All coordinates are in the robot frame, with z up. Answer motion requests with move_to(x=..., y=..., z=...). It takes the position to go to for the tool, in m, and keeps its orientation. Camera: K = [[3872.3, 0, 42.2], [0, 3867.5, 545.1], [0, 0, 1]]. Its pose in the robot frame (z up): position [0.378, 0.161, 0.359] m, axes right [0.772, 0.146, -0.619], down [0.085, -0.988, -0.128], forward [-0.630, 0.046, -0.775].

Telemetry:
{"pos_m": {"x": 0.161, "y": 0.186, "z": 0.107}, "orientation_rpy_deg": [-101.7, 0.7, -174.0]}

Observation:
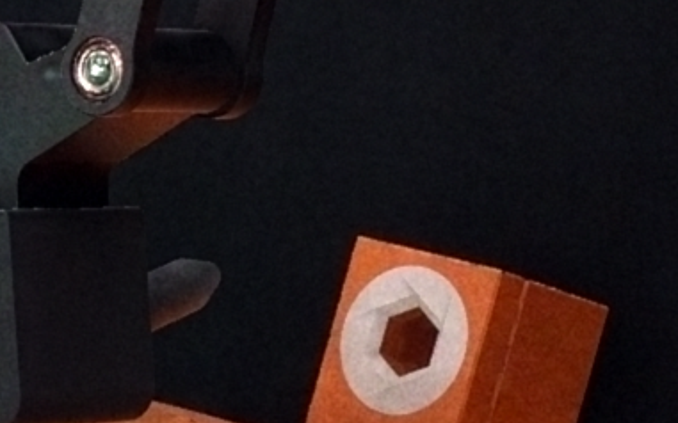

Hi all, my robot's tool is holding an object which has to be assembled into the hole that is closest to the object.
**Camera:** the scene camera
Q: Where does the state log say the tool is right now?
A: {"x": 0.161, "y": 0.186, "z": 0.107}

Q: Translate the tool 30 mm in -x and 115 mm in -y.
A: move_to(x=0.131, y=0.071, z=0.107)

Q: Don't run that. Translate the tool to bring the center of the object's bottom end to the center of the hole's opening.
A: move_to(x=0.163, y=0.185, z=0.076)
